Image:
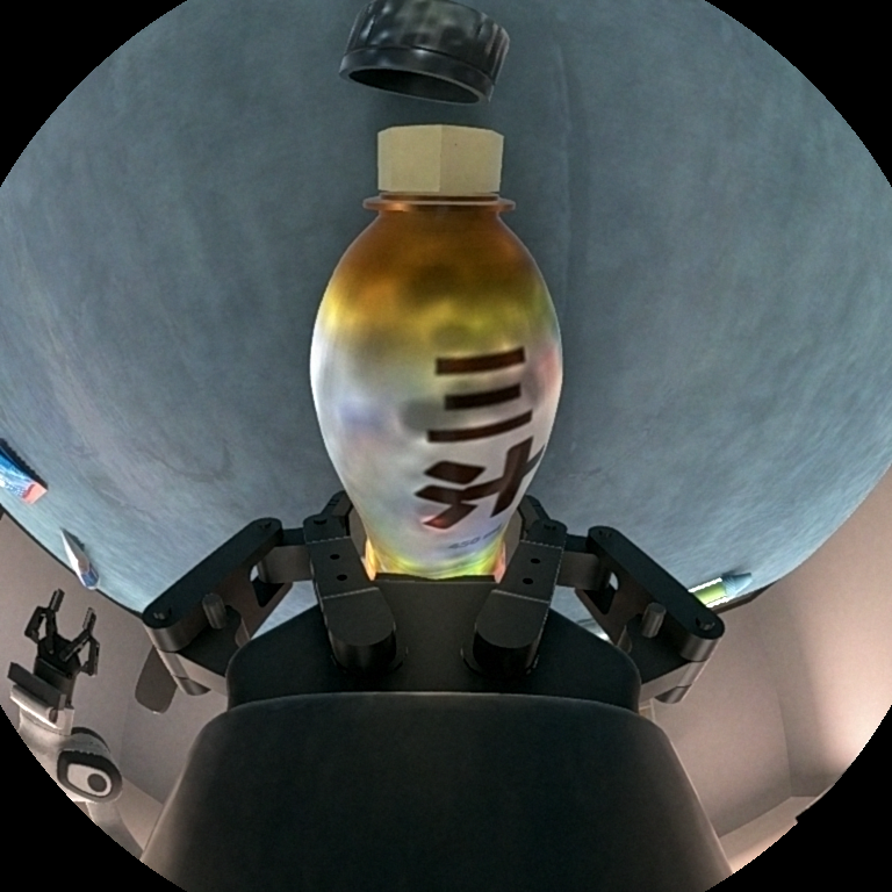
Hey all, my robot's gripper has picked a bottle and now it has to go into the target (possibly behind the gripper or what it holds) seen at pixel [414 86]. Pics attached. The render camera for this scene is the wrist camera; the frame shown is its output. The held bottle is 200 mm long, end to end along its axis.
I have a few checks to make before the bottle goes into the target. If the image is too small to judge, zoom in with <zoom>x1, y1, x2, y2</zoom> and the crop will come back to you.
<zoom>110, 0, 650, 540</zoom>
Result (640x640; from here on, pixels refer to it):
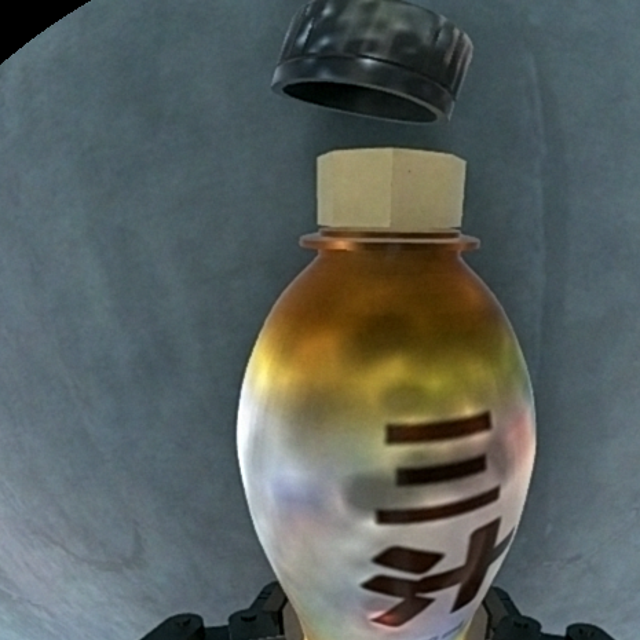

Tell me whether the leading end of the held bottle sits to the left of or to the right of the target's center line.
right

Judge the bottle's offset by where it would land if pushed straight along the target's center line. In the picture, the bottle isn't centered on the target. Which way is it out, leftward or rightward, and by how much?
Rightward, 7.8 mm

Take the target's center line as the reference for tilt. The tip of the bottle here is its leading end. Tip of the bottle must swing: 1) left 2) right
2

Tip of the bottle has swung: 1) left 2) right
1
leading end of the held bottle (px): [391, 155]
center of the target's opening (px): [360, 101]
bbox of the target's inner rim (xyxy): [282, 80, 437, 122]
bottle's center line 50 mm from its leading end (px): [386, 398]
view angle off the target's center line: 78 deg
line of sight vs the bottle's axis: 84 deg
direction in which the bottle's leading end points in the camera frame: [0.03, -0.71, -0.70]
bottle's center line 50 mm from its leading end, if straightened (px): [331, 392]
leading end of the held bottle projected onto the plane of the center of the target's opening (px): [405, 111]
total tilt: 14 deg
